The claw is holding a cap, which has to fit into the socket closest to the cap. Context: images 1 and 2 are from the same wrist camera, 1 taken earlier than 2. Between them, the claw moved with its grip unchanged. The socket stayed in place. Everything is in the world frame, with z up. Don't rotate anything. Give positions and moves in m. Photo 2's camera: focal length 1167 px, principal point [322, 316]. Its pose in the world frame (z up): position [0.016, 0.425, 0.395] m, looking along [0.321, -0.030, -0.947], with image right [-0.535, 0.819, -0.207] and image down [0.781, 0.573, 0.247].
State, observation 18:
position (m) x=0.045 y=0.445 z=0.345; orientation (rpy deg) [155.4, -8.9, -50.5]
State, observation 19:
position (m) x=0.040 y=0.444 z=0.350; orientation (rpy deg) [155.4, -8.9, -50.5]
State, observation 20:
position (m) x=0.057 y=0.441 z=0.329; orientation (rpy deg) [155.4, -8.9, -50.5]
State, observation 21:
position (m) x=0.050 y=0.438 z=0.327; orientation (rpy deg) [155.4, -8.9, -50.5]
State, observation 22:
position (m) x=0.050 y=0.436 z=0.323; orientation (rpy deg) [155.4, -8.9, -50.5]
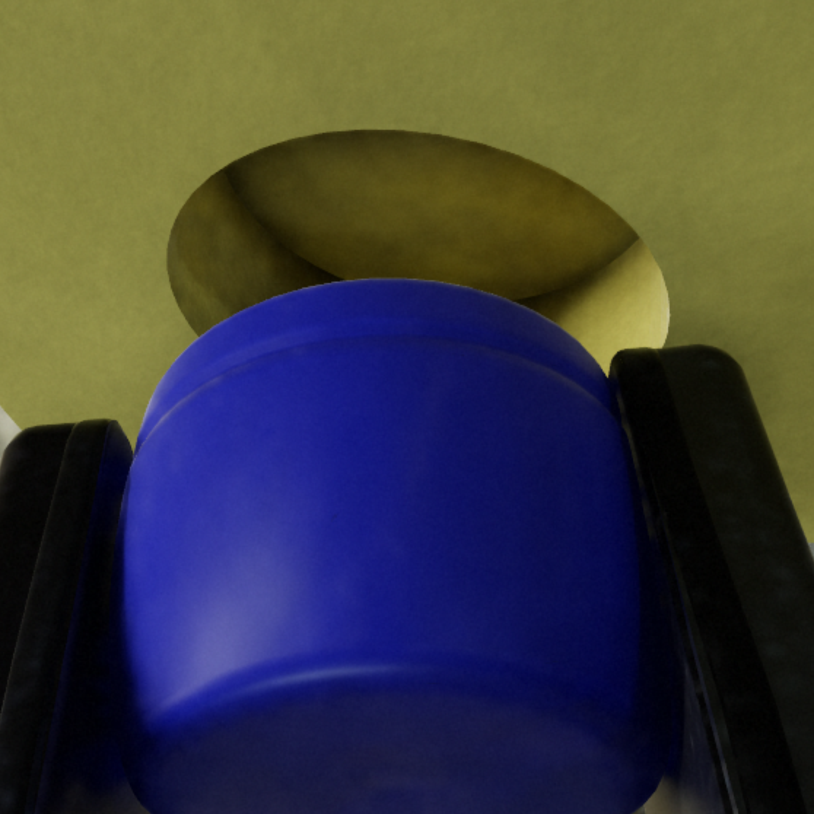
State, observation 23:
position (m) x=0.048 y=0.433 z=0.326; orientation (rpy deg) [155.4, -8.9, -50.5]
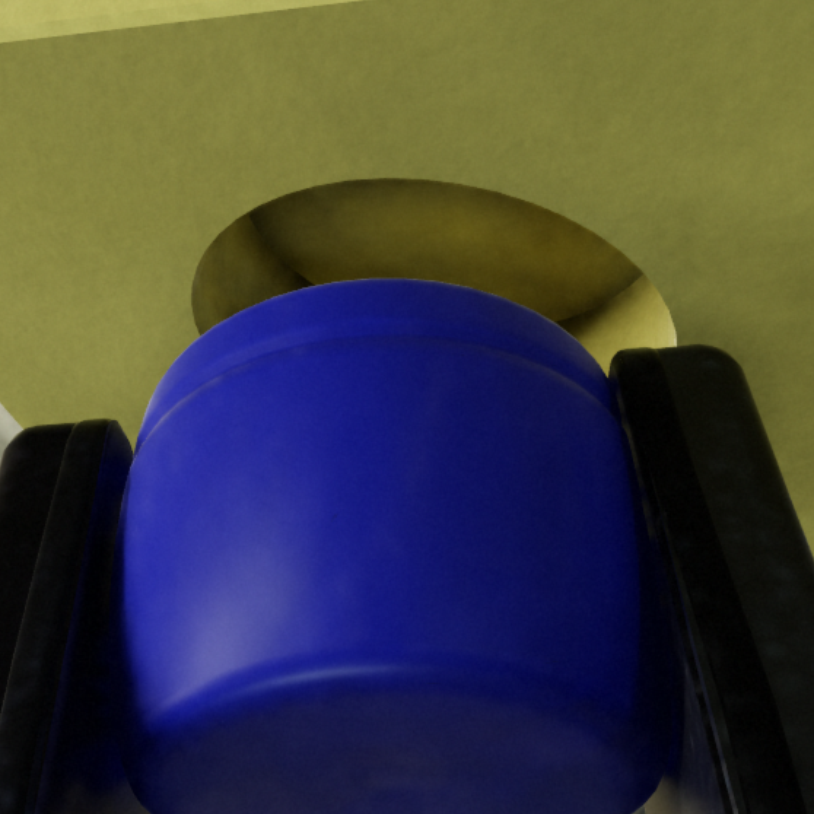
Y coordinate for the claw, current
0.433 m
